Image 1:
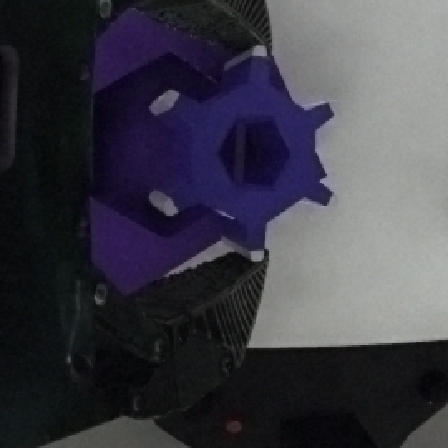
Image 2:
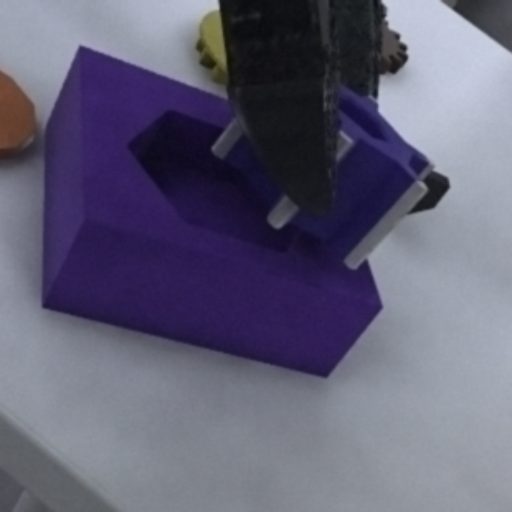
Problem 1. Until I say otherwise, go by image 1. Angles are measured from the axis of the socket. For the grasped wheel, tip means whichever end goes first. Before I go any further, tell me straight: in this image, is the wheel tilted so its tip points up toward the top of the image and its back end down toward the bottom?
No
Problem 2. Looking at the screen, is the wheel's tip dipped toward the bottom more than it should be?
Yes
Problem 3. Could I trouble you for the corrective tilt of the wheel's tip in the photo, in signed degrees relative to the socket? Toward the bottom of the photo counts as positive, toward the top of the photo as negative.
-8.9°
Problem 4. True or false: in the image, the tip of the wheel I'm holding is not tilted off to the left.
False
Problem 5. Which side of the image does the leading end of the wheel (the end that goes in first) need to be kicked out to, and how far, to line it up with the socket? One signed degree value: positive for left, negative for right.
-7.9°
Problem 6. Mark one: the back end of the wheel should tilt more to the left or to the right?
left
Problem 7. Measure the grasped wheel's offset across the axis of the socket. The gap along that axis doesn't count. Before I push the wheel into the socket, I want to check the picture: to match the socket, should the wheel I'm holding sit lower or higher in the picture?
higher
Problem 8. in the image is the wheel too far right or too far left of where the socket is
too far right
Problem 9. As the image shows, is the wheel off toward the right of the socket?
Yes
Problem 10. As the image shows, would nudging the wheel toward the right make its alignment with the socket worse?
Yes
